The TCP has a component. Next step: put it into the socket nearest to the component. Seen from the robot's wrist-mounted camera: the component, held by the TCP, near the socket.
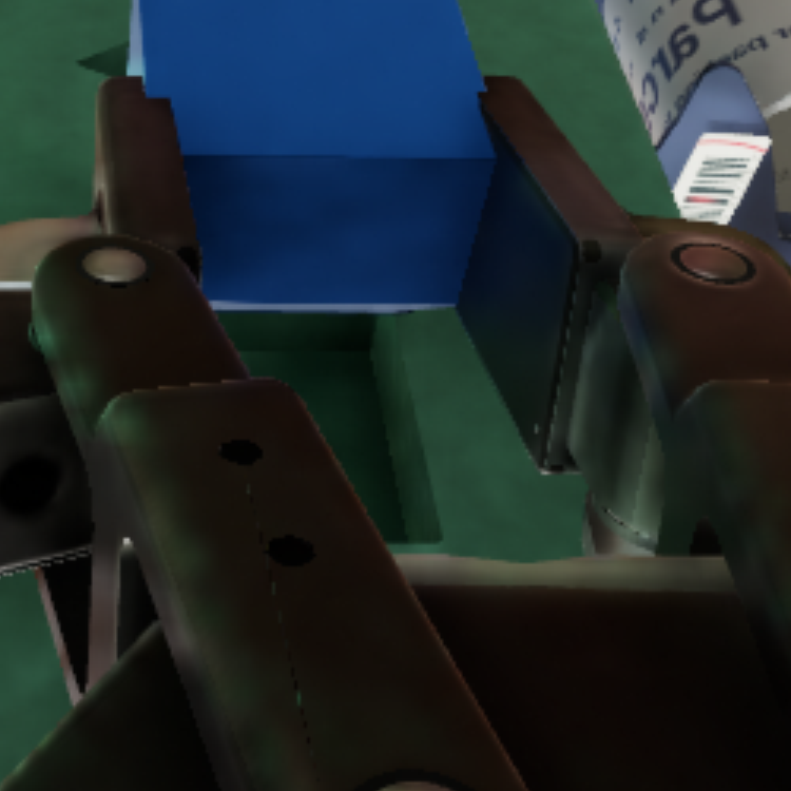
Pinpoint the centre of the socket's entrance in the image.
[251, 402]

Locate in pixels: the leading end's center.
[281, 222]

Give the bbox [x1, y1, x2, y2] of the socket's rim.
[83, 277, 443, 546]

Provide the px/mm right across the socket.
8.9

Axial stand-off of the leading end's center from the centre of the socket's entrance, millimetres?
26.3 mm

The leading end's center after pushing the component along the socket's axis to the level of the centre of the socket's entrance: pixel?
[258, 376]

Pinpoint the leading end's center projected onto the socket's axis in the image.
[273, 247]

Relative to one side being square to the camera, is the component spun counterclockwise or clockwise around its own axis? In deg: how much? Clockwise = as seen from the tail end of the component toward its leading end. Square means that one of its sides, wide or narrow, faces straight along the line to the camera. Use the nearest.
Counterclockwise, 12.0°

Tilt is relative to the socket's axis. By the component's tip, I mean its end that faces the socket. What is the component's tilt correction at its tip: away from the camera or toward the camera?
The tip needs 3.3° away from the camera.

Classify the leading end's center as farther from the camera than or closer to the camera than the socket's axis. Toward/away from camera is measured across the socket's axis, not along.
Farther

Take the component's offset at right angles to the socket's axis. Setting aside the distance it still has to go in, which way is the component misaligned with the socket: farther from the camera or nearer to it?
Farther
